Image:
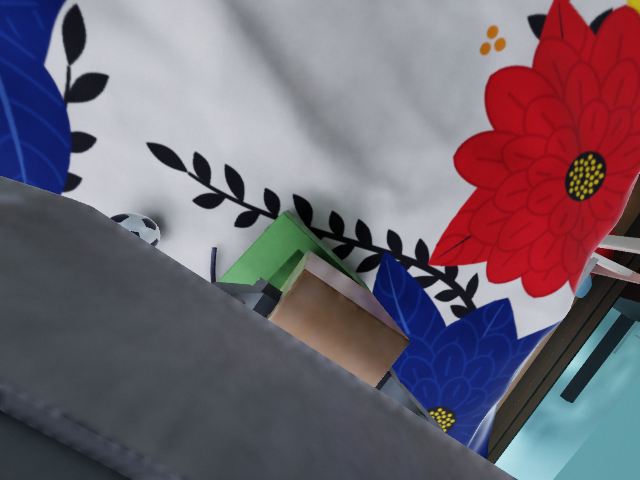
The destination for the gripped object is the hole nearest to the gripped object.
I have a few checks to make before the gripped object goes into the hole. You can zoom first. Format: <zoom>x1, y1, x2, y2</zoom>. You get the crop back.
<zoom>150, 130, 420, 400</zoom>
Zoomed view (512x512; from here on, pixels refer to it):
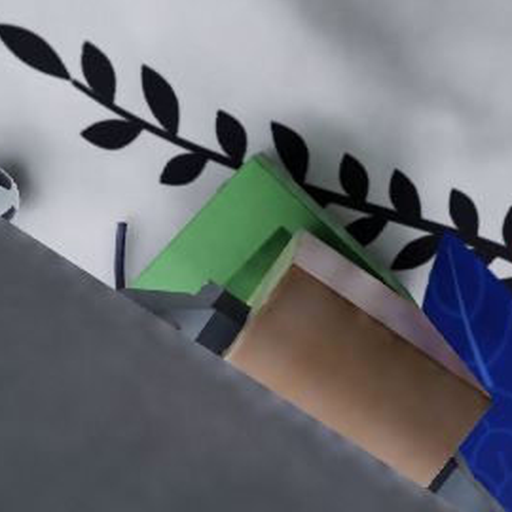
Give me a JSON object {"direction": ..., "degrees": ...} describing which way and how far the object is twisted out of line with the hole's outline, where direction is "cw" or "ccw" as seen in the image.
{"direction": "ccw", "degrees": 9}
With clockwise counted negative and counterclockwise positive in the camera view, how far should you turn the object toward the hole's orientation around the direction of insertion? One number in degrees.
-9°
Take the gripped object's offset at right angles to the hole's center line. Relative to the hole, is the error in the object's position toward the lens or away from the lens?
Toward the lens
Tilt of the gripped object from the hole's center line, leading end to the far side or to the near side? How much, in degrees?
5 degrees to the far side
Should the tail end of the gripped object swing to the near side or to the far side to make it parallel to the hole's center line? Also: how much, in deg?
5 degrees to the far side
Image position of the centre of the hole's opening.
[284, 330]
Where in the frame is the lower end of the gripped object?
[318, 329]
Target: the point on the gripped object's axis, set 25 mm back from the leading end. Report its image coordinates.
[320, 361]
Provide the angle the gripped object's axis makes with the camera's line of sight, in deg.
24
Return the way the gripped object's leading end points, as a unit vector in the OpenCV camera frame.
[-0.03, -0.10, 1.00]
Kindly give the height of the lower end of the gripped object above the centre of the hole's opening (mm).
7.0
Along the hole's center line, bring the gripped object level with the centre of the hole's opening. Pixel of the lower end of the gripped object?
[317, 320]
